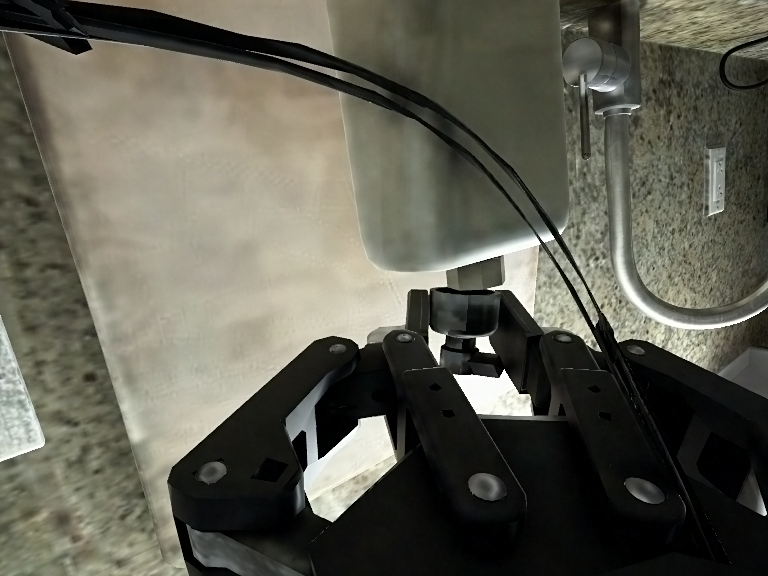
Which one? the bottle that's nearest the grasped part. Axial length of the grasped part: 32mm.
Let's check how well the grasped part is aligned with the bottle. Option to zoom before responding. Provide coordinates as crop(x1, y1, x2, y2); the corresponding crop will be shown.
crop(360, 210, 540, 390)
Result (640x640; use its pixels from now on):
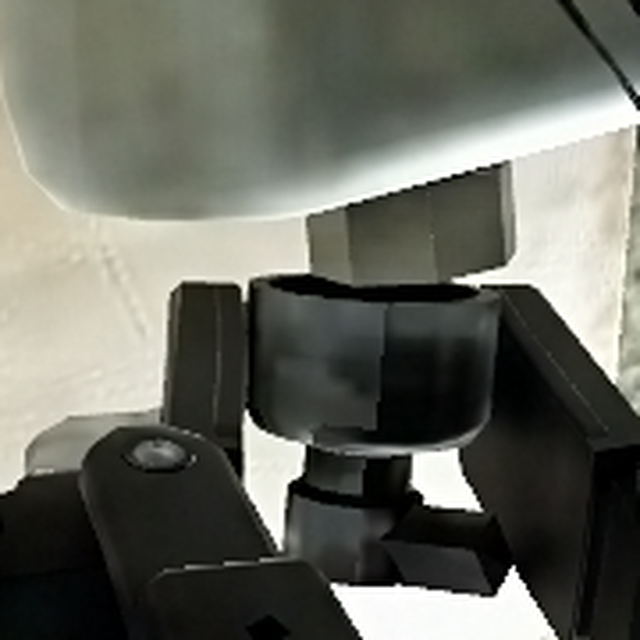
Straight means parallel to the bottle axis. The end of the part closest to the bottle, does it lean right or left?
It leans right.
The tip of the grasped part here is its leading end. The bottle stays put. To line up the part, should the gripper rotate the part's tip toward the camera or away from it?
Rotate the tip 5° toward the camera.
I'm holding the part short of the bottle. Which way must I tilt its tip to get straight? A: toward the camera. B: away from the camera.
A
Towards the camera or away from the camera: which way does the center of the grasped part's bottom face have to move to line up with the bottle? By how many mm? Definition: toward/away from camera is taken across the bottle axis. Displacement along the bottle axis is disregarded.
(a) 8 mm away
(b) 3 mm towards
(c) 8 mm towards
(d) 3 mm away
c
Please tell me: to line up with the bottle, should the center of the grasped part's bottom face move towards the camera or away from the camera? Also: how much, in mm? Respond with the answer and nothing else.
Towards, 8 mm
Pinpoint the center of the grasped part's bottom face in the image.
(372, 282)
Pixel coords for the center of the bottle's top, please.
(413, 261)
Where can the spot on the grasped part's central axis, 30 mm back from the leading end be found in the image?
(348, 563)
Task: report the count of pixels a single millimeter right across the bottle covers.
10.6
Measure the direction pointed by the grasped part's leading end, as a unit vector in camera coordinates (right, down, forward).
[0.05, -0.99, -0.15]
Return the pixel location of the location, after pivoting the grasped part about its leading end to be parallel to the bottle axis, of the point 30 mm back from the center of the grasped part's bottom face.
(398, 555)
